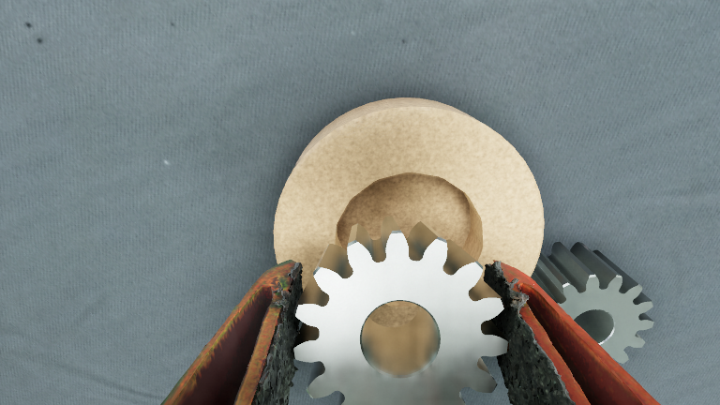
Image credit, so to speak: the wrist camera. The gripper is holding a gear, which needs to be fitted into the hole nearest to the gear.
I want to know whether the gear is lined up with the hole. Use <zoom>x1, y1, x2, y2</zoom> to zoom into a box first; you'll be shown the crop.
<zoom>220, 80, 540, 400</zoom>
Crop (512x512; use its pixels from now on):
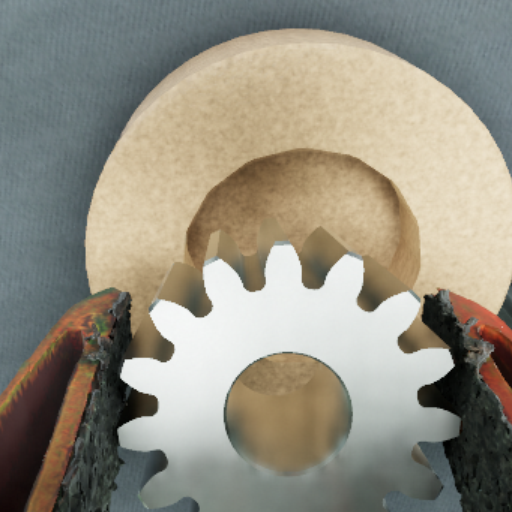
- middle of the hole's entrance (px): (301, 262)
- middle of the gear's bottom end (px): (274, 349)
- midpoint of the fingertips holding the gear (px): (277, 346)
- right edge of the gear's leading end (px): (405, 323)
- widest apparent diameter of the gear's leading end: 264 px
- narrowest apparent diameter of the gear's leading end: 256 px
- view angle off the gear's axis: 18.1°
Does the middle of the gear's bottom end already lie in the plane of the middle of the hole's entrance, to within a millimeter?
no
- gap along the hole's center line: 28 mm
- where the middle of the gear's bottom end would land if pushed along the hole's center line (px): (263, 270)
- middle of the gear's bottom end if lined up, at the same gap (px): (322, 340)
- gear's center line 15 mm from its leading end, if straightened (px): (283, 411)
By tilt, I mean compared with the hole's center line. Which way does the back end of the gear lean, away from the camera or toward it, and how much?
Toward the camera, 16.1 degrees.
